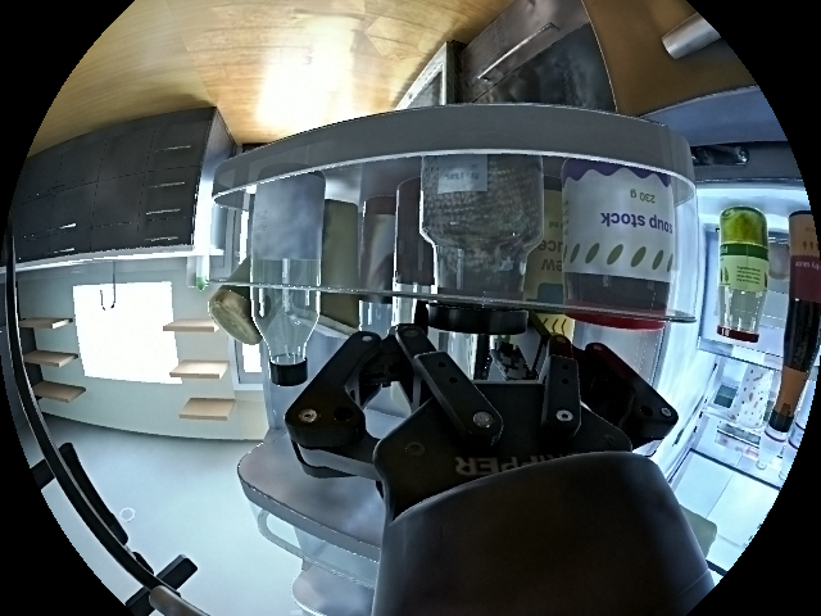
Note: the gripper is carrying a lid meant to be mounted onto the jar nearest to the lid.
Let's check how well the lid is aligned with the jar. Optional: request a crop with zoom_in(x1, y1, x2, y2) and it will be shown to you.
zoom_in(410, 230, 590, 410)
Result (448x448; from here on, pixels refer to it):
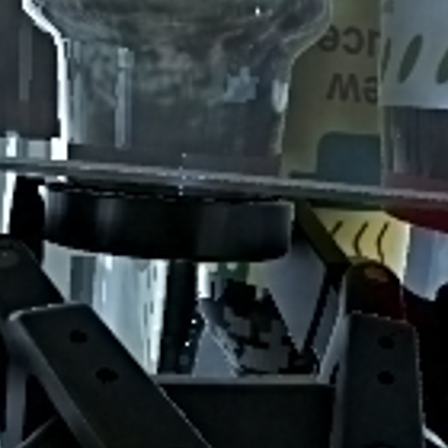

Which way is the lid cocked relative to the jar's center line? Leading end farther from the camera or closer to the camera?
Farther

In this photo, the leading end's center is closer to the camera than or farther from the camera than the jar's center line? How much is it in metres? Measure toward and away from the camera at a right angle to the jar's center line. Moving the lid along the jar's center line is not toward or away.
Can't tell exactly from this view: somewhere between 0.016 m closer and 0.013 m farther. A closer look or another angle would help.

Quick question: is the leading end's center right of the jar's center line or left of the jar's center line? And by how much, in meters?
0.000 m
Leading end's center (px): (165, 192)
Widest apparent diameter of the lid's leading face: 258 px
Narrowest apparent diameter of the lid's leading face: 12 px
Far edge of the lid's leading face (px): (166, 187)
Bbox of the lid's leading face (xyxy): [36, 182, 293, 204]
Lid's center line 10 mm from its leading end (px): (162, 235)
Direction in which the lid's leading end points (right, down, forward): [0.06, -1.00, -0.06]
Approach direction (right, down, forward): [0.05, -0.99, -0.14]
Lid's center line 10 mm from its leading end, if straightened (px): (161, 235)
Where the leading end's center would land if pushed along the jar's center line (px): (166, 181)
